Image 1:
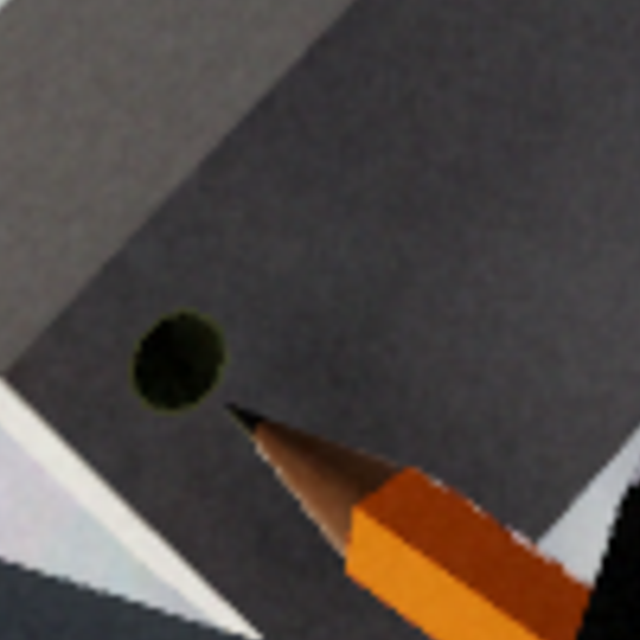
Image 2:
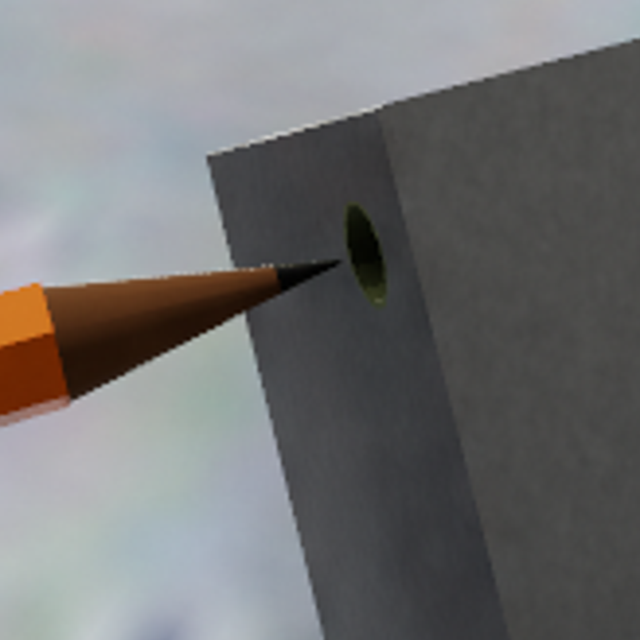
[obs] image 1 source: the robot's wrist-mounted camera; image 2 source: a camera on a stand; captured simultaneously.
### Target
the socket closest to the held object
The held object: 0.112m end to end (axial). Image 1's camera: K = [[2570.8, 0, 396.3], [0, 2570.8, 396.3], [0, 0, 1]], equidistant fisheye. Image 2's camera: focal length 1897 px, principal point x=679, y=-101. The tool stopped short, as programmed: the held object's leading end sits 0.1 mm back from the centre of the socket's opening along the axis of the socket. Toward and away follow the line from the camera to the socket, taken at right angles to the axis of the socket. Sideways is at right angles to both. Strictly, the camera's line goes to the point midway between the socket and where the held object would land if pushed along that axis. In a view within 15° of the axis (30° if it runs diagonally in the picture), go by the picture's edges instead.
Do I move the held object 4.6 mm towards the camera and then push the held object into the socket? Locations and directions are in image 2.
No. Tilt the held object's tail end 7° towards the camera, pivoting on its leading end. Then make that move, and slide it straight in.
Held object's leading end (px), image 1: x=227, y=405
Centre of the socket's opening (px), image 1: x=178, y=362
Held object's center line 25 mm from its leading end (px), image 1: x=489, y=594
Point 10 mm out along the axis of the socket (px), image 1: x=263, y=418
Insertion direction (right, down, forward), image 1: [-0.54, -0.32, 0.78]
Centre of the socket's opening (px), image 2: x=365, y=254
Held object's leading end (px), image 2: x=340, y=261
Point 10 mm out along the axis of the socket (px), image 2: x=199, y=303
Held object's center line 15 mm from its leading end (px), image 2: x=90, y=334
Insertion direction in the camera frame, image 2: [0.85, -0.19, 0.49]
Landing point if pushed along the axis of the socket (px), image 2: x=342, y=260
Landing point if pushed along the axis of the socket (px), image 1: x=226, y=405
